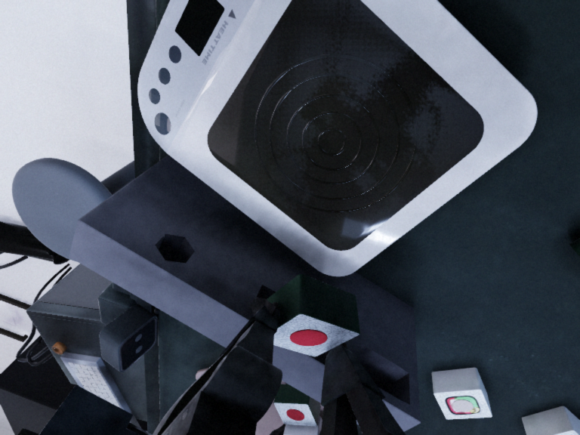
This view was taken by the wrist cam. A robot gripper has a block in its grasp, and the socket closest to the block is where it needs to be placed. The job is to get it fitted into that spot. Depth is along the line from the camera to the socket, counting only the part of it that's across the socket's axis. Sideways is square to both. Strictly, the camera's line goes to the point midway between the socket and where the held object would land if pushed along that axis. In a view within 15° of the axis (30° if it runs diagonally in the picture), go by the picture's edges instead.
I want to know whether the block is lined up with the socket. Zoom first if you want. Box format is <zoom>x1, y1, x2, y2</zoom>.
<zoom>210, 240, 400, 430</zoom>
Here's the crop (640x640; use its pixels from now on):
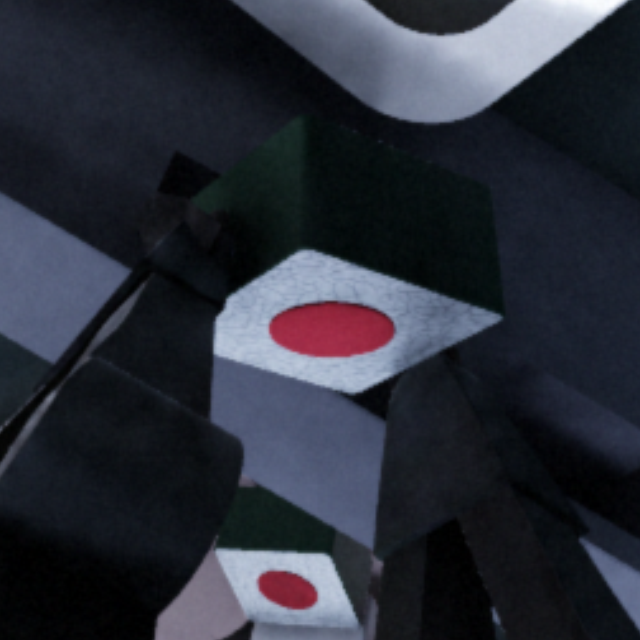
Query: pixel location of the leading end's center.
(262, 304)
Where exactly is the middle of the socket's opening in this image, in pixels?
(246, 245)
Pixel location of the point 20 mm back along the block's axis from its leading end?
(337, 258)
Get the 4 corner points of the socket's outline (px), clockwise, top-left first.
(176, 147), (346, 250), (321, 349), (135, 238)
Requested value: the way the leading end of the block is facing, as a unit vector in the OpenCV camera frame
[-0.56, 0.54, 0.62]
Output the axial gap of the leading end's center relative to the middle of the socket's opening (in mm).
11
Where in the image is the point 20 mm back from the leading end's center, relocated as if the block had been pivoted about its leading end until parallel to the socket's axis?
(325, 238)
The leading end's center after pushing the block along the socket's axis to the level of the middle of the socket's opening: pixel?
(231, 337)
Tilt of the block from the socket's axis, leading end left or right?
left
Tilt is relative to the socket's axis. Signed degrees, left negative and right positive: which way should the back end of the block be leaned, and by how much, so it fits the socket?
-9.1°
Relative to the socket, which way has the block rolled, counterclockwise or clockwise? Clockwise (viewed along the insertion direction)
counterclockwise
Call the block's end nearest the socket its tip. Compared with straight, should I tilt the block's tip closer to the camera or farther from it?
Closer to the camera.
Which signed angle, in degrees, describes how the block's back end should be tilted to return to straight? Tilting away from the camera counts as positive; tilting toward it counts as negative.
+3.0°
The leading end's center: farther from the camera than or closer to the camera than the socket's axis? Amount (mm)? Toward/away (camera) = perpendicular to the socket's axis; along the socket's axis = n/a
17 mm closer
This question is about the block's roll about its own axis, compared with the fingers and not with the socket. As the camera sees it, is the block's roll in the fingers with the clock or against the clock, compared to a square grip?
against the clock
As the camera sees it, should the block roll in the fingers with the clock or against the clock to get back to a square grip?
with the clock
